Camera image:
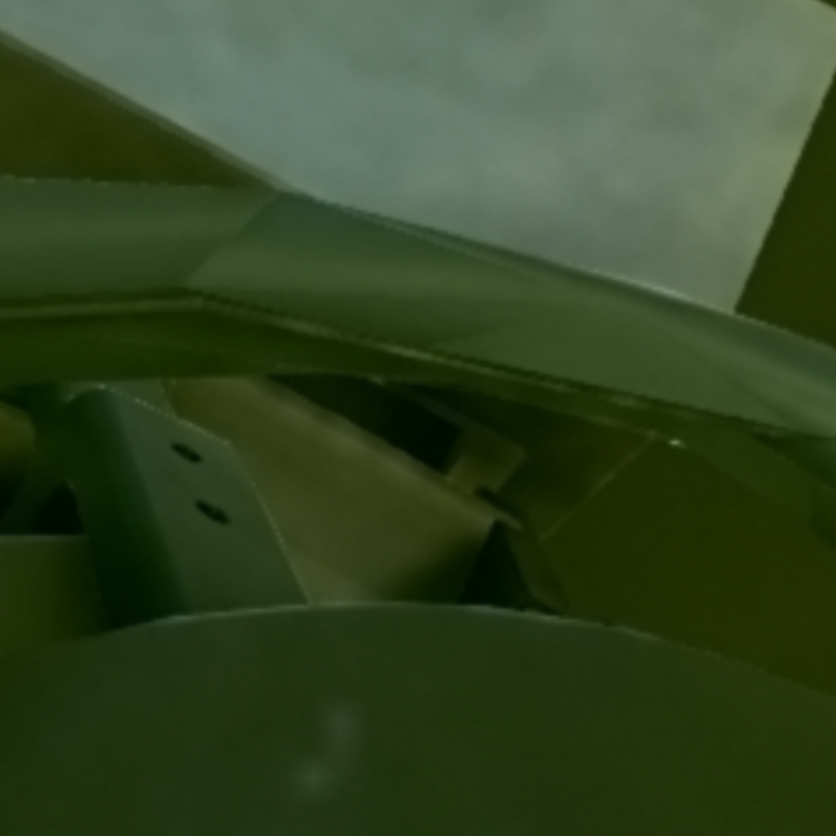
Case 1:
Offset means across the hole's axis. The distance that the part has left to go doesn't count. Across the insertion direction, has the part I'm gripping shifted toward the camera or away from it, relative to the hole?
It has shifted toward the camera.
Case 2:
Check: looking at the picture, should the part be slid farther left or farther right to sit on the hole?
Farther left
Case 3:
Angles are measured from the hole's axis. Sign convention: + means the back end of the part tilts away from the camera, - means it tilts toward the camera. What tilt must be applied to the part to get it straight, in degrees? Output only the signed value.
-3
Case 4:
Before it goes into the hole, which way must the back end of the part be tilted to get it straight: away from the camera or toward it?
The back end must be tilted 3° toward the camera.
